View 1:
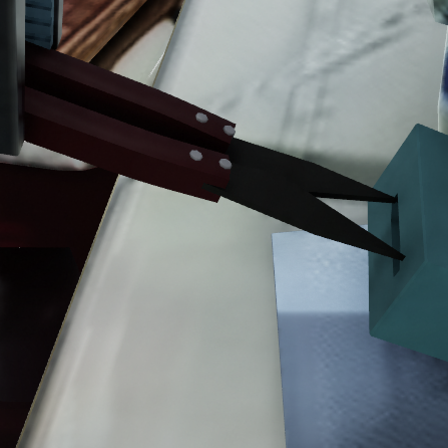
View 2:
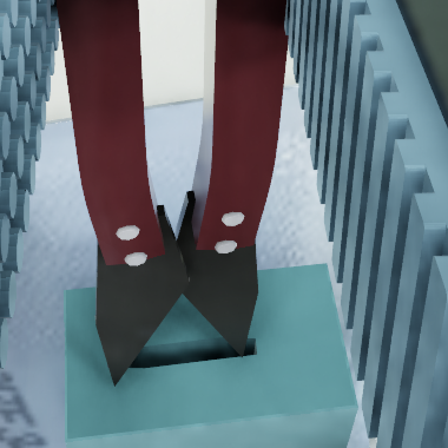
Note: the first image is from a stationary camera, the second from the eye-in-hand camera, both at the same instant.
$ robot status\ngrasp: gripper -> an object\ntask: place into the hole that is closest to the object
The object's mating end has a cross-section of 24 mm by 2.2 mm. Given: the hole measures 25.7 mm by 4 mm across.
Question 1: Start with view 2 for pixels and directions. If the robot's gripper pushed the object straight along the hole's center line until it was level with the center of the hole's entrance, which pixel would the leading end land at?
(178, 368)
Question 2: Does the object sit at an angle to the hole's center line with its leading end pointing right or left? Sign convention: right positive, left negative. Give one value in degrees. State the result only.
0
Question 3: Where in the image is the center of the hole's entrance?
(182, 352)
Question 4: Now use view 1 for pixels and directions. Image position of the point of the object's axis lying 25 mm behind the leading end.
(302, 193)
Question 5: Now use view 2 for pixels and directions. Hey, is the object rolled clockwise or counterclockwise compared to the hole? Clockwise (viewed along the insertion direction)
counterclockwise
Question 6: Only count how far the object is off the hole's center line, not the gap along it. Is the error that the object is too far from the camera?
No
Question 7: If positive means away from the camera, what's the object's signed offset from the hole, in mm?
-2.7 mm
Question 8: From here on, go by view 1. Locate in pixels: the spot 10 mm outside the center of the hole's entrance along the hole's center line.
(357, 220)
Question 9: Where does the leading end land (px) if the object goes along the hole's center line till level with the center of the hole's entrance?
(400, 229)
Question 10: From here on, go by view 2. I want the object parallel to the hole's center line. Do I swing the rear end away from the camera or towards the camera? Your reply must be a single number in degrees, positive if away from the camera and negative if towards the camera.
0
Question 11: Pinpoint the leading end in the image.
(178, 367)
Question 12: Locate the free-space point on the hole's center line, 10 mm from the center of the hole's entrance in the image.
(181, 325)
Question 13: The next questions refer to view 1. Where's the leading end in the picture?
(400, 228)
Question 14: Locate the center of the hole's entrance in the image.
(395, 234)
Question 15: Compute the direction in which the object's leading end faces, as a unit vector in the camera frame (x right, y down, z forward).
[0.89, 0.34, 0.31]
